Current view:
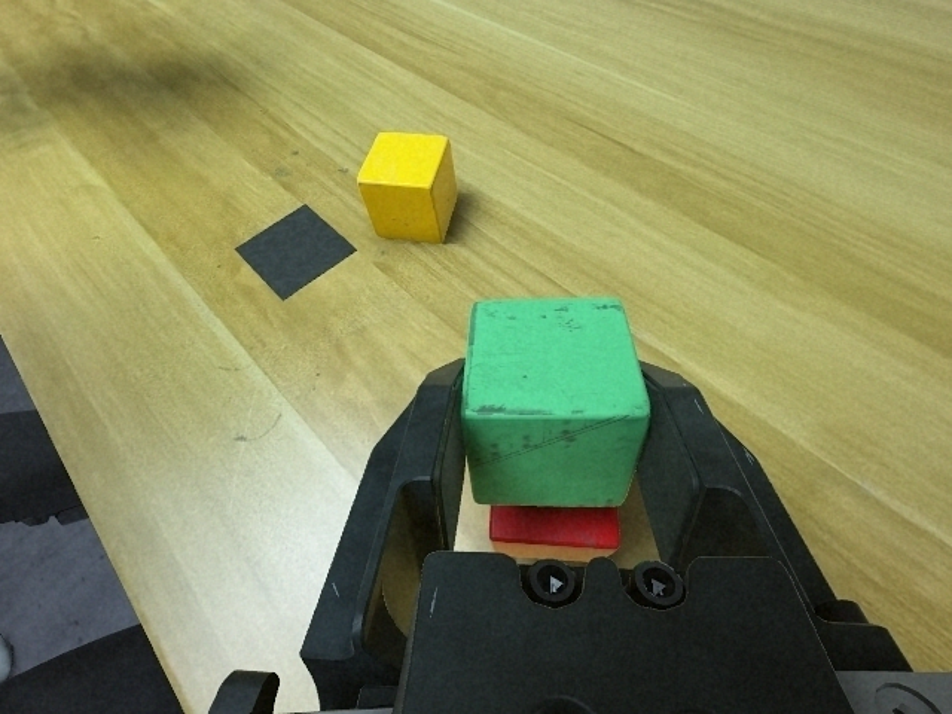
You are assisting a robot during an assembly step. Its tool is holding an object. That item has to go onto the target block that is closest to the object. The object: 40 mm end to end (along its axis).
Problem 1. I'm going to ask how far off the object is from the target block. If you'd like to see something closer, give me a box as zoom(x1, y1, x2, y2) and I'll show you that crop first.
zoom(350, 220, 720, 590)
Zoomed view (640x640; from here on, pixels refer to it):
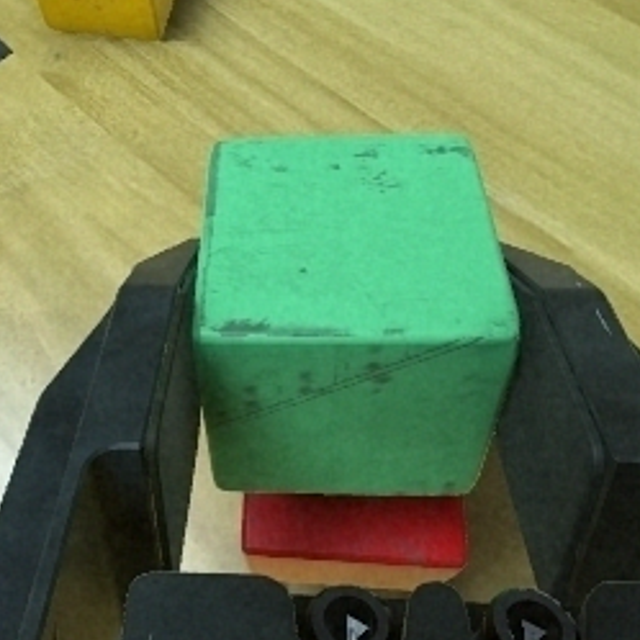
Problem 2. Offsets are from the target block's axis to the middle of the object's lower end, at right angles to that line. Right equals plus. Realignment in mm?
4.8 mm
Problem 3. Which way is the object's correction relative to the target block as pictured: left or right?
Right
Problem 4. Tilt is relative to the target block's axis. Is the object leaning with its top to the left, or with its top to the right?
Top to the left
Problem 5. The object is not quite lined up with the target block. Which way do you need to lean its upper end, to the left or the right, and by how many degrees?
To the right, 4°
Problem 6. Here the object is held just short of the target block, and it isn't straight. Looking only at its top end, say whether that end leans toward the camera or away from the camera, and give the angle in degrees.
Away from the camera, 15°
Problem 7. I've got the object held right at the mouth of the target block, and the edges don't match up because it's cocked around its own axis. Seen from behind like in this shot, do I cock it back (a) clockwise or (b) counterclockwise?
a
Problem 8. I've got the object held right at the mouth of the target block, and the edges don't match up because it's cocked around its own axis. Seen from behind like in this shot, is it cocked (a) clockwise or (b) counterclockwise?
b
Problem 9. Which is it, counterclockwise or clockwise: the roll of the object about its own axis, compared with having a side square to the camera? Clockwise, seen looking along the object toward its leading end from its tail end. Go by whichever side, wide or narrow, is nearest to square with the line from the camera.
Counterclockwise
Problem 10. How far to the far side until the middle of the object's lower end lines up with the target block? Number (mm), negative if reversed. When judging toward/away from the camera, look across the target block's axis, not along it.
-4.5
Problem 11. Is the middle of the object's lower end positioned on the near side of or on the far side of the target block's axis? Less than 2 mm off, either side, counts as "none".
Far side
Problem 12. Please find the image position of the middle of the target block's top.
[352, 446]
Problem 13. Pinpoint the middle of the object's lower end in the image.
[335, 388]
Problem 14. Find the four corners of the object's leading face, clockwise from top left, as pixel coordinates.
[225, 300], [437, 300], [475, 500], [213, 495]
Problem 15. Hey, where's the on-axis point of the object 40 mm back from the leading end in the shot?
[345, 222]
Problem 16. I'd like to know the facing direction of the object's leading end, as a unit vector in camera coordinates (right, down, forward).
[0.07, 0.71, 0.70]
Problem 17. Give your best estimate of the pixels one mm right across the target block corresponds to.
5.5
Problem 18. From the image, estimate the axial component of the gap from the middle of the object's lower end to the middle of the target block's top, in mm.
17.0 mm
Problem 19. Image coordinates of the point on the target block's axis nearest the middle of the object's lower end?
[358, 420]
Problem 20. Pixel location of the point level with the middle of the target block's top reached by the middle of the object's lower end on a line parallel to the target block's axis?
[331, 417]
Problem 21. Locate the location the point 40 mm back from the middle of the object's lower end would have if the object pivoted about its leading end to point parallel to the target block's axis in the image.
[350, 287]
